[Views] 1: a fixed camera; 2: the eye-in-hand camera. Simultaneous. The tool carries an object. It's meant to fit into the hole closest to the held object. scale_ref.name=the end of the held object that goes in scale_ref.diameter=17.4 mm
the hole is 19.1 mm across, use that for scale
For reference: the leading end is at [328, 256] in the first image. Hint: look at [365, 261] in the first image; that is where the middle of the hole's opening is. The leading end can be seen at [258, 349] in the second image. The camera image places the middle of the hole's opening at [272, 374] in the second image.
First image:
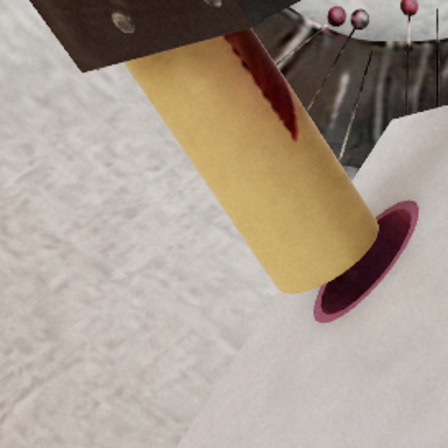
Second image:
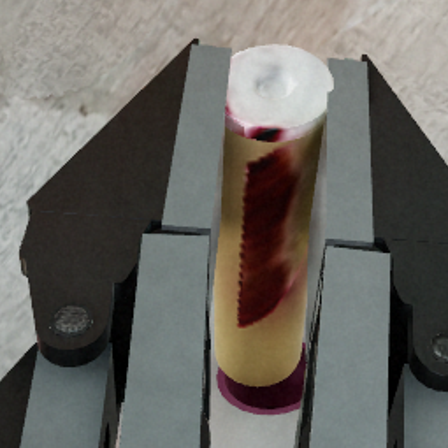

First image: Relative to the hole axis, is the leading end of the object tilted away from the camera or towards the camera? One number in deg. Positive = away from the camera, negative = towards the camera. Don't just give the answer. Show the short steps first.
If it were straight, the object would be seen about 73° from end-on
It's seen about 68° from end-on
Its back end leans 73 - 68 = 5° towards the camera, so its leading end points away from the camera
Answer: +5

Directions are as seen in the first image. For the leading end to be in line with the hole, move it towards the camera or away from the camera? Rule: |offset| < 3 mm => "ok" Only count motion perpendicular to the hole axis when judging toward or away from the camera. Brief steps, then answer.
The first image: leading end at [328, 256], hole at [365, 261]
The second image: leading end at [258, 349], hole at [272, 374]
Let g be the gap along the axis, d the offset away from the first image's camera, and s the offset downward in the first image
s ≈ 2.9 mm
In the first image it looks 4.5 mm out along the axis: 0.95 g + 0.31 d = 4.5
In the second image it looks -2.6 mm across the axis (right is positive): 0.85 d - 0.53 s = -2.6
Solving: g = 5.1 mm, d = -1.3 mm
Answer: ok

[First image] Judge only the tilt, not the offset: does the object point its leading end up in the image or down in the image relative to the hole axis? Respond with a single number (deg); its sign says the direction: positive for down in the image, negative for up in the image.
+16

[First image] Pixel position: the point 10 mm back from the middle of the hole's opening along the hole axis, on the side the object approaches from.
[314, 218]

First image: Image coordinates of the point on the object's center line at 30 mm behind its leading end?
[216, 88]

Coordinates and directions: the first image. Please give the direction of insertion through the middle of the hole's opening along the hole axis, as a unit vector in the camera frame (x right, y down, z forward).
[0.73, 0.61, 0.30]

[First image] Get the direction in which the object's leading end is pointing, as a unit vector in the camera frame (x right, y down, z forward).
[0.51, 0.78, 0.37]

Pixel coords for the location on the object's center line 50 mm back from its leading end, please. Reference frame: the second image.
[268, 180]

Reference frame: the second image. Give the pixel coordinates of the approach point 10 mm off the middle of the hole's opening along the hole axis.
[270, 336]

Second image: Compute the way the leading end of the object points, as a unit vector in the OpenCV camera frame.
[-0.10, 0.66, 0.75]

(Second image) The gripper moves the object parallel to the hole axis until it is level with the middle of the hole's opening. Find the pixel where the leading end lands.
[259, 368]

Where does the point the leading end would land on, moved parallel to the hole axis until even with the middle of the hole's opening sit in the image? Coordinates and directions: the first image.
[355, 278]

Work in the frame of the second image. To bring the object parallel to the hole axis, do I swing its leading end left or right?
Right

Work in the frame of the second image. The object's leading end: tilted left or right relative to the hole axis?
Left
